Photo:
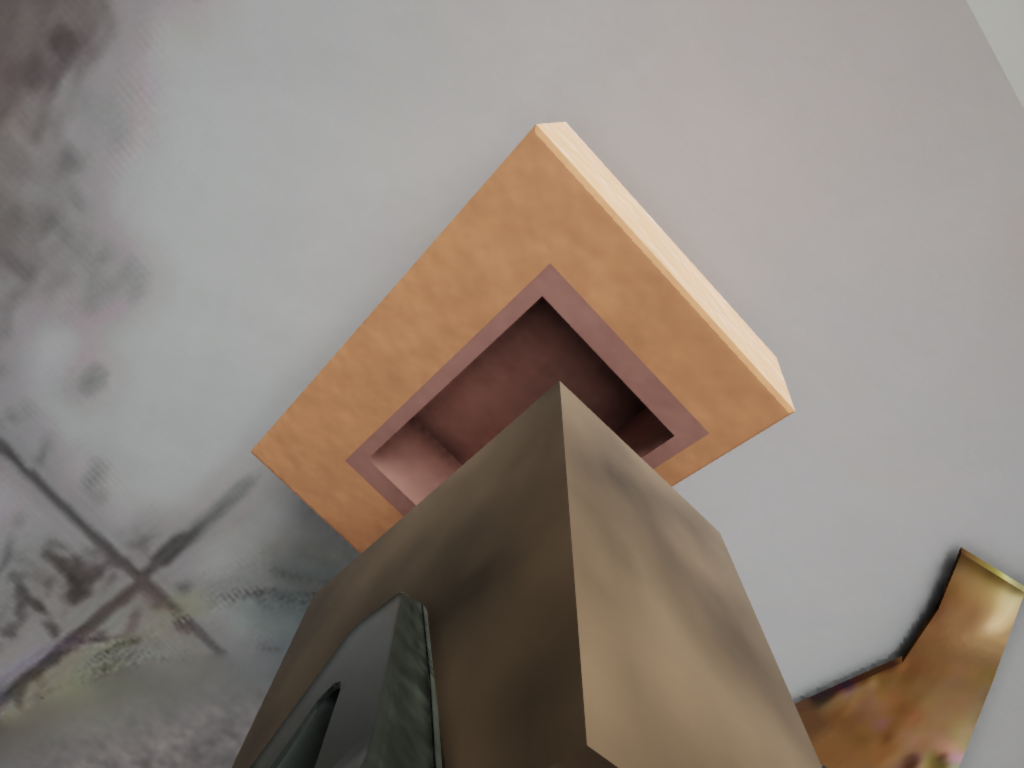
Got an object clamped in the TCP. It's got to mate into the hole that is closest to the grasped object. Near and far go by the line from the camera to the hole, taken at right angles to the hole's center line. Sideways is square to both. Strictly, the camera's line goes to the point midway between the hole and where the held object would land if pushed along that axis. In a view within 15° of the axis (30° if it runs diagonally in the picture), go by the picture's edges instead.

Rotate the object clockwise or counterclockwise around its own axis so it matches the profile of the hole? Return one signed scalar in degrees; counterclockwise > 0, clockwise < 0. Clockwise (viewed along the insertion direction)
1
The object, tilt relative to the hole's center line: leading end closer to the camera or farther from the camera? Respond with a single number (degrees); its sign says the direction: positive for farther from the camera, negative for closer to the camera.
5
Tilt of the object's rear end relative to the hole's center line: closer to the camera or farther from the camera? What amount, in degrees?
closer, 5°
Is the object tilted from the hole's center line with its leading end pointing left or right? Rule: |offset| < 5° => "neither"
left
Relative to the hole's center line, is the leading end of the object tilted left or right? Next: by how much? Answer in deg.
left, 12°
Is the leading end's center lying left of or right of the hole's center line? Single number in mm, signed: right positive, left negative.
13
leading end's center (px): (506,565)
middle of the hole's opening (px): (506,448)
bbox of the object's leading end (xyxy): [313, 380, 719, 701]
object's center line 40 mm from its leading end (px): (493,738)
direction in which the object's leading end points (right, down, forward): [0.04, -0.42, 0.91]
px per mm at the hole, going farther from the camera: 2.8
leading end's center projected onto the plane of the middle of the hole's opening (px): (546,466)
